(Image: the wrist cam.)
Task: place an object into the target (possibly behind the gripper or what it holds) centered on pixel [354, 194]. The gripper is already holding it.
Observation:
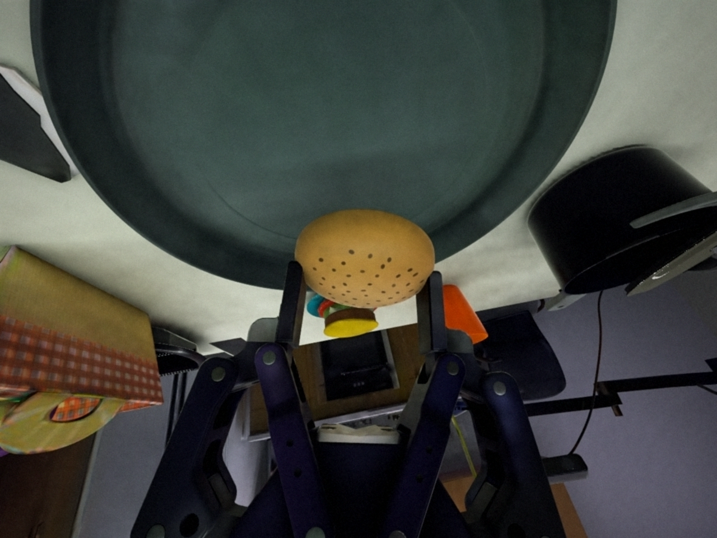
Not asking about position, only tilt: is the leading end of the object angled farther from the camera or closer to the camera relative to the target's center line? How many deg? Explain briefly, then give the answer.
Leading end at (364, 255)
20 mm back along its center line: (361, 290)
If it were straight, that would be at (372, 291)
The difference has a component of 1.9 px closer to the camera
At about 0.88 px/mm, that's 1.9 / 0.88 = 2.2 mm
Its tail end leans asin(2.2 / 20) = 6° that way, so its leading end points farther from the camera
=> 6° farther
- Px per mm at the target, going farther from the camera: 1.3
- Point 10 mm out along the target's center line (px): (357, 207)
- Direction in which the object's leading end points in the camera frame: [0.08, -0.83, 0.56]
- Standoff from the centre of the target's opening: 41.6 mm
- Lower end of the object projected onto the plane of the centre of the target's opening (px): (351, 195)
